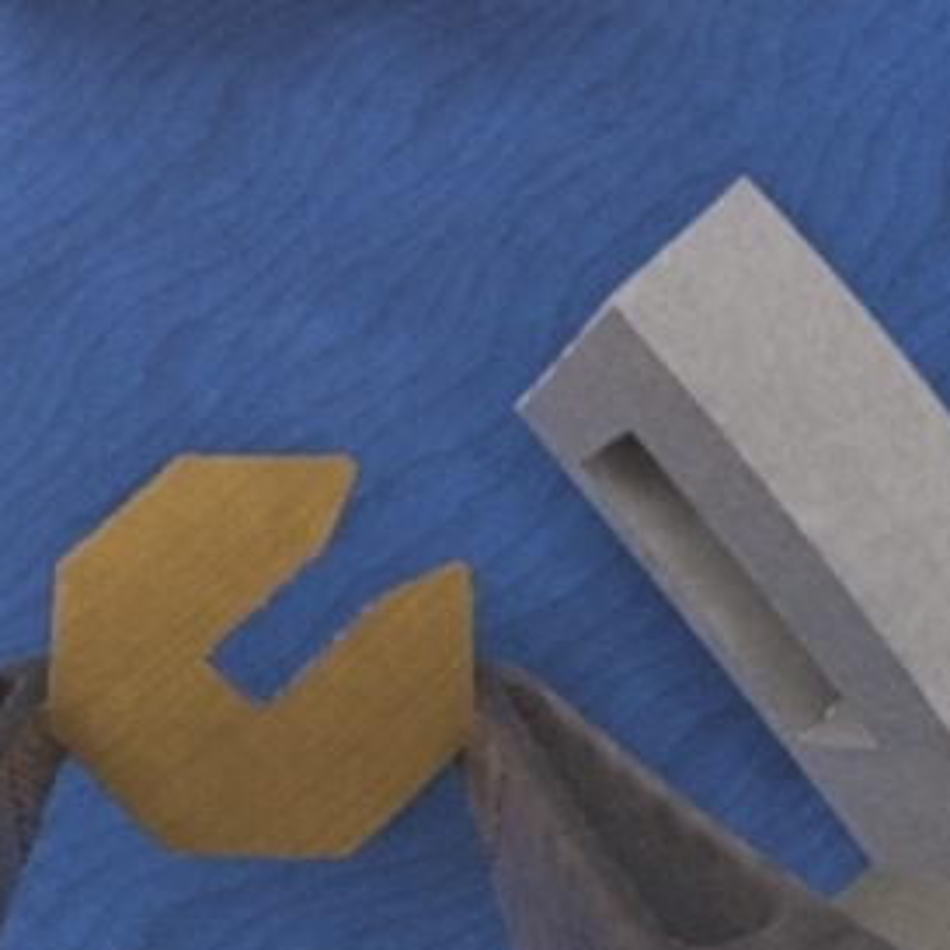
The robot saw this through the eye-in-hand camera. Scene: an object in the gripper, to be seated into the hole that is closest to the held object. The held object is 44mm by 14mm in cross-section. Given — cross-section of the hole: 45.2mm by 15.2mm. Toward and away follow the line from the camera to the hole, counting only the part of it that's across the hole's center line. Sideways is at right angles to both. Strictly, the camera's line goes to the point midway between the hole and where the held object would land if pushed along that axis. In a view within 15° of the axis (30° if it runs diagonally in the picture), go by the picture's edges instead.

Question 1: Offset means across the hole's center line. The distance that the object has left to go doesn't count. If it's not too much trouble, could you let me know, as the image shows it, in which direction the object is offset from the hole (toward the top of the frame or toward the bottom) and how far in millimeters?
Toward the top of the frame, 32.0 mm
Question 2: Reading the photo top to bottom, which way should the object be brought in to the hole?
Toward the bottom
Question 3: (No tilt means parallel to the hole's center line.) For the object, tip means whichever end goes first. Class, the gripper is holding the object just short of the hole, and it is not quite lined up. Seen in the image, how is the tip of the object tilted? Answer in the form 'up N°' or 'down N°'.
up 10°
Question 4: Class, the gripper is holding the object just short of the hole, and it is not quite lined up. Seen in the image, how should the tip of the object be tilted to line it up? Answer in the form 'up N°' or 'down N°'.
down 10°
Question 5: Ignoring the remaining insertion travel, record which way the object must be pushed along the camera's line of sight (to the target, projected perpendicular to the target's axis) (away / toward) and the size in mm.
Toward, 10.2 mm
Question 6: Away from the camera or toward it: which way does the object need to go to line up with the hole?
toward
